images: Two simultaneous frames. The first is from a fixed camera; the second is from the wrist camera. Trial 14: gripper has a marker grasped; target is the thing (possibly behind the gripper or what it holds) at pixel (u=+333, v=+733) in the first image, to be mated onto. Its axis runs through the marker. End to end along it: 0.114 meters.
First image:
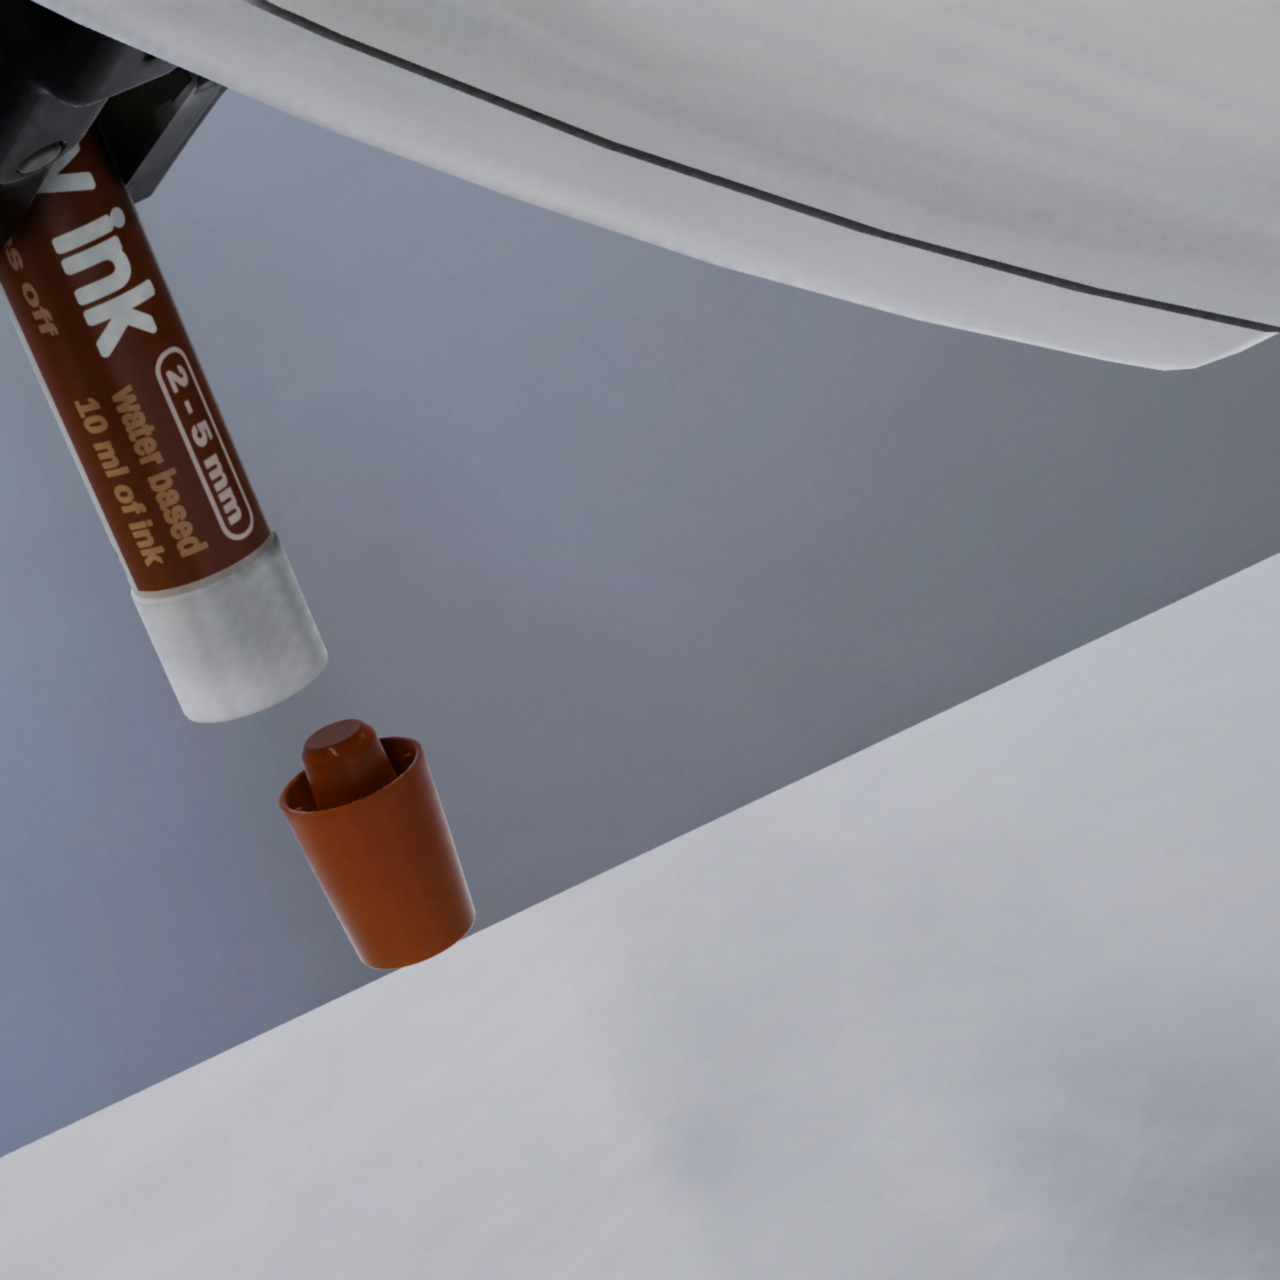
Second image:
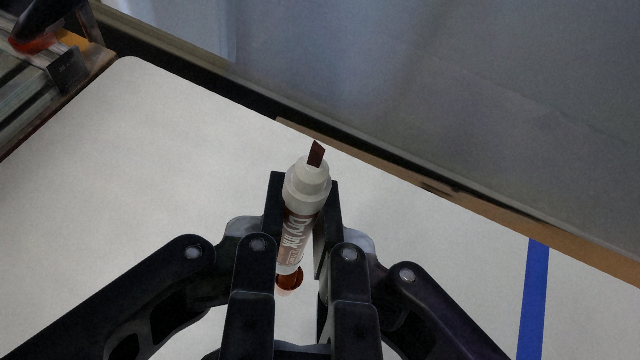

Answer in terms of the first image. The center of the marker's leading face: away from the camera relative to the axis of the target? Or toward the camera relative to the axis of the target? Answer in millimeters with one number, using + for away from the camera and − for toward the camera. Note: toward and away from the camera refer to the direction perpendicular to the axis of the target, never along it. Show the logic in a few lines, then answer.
The first image: leading end at (256, 684), target at (333, 733)
The second image: leading end at (284, 259), target at (289, 272)
Let g be the gap along the axis, d the offset away from the first image's camera, and s the offset to the right in the first image
s ≈ -5.9 mm
In the first image it looks 8.7 mm out along the axis: 0.94 g + 0.35 d = 8.7
In the second image it looks 5.6 mm out along the axis: 0.3 g + 0.95 d - 0.13 s = 5.6
Solving: g = 8.3 mm, d = 2.5 mm
Answer: +2.5

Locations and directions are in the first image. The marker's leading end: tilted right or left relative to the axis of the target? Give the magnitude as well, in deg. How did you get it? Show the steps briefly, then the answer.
Leading end at (256, 684)
50 mm back along its center line: (85, 290)
If it were straight, that would be at (85, 289)
The difference has a component of 0.4 px left
At about 9.21 px/mm, that's 0.4 / 9.21 = 0.0 mm
Its tail end leans asin(0.0 / 50) = 0° that way
Answer: 0°

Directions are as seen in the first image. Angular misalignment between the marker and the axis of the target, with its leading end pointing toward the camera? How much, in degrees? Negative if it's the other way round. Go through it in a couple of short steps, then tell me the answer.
Leading end at (256, 684)
50 mm back along its center line: (85, 290)
If it were straight, that would be at (85, 289)
The difference has a component of 1.1 px toward the camera
At about 1.63 px/mm, that's 1.1 / 1.63 = 0.7 mm
Its tail end leans asin(0.7 / 50) = 1° that way, so its leading end points away from the camera
Answer: -1
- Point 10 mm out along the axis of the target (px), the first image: (301, 659)
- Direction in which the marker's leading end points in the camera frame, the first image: [0.32, 0.87, 0.37]
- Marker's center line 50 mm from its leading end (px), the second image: (294, 225)
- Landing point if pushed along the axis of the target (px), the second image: (282, 263)
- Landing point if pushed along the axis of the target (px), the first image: (283, 746)
